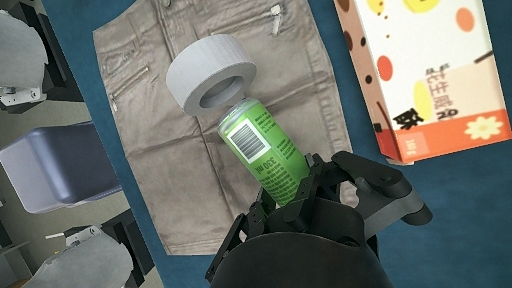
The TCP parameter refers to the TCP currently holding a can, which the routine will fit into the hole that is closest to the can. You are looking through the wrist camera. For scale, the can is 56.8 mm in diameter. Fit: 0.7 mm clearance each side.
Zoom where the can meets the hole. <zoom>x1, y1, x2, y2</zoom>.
<zoom>150, 20, 340, 210</zoom>
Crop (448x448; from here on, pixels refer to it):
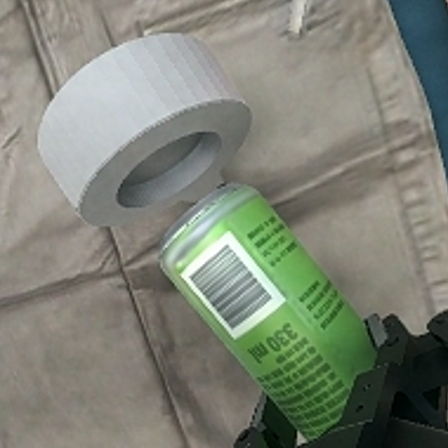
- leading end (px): (198, 216)
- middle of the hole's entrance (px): (171, 173)
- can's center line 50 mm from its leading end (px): (266, 298)
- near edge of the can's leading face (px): (191, 206)
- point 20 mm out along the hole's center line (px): (193, 207)
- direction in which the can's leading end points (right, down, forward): [-0.64, -0.77, -0.05]
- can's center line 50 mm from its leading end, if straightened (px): (256, 306)
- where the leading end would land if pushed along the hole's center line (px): (167, 168)
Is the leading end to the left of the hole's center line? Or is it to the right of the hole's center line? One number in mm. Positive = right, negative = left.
0
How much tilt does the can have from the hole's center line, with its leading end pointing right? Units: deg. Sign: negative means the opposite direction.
-6.7
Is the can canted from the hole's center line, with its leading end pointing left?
yes
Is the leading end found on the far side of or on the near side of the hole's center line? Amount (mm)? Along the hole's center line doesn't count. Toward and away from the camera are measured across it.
Hard to tell from this view: probably between 10 mm to the near side and 4 mm to the far side. A closer look or another angle would help.
